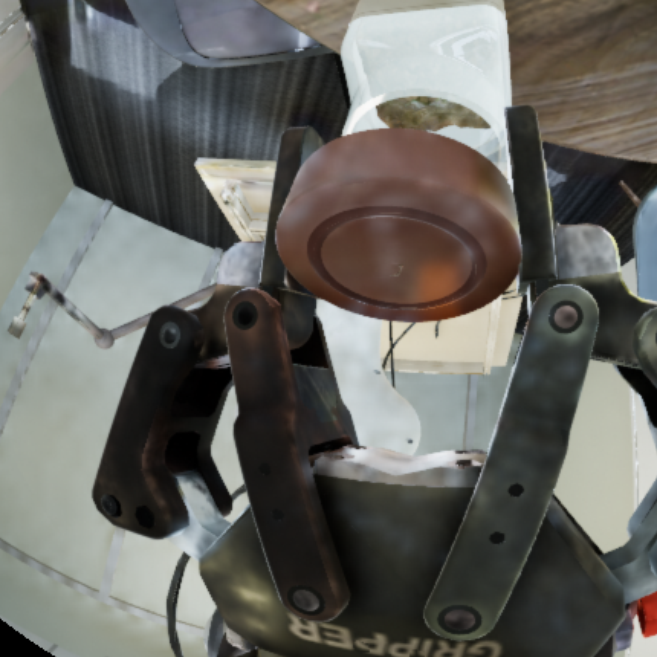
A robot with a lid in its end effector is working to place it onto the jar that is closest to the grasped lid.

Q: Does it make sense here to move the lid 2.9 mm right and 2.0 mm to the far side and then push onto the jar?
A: No. Swing the lid's rear end 7° to the far side, pivoting on its leading end. Then make that move, and slide it straight on.
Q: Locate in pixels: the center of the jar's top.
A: [424, 154]
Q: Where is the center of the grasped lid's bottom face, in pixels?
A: [402, 215]
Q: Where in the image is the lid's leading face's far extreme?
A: [394, 277]
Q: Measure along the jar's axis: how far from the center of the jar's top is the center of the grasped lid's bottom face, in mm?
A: 18.9 mm
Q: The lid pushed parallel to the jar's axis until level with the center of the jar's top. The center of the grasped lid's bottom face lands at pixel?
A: [412, 147]
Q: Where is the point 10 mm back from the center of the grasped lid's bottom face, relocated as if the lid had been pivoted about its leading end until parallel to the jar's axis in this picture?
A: [395, 259]
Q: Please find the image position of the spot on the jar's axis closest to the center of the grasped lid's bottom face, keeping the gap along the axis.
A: [415, 223]
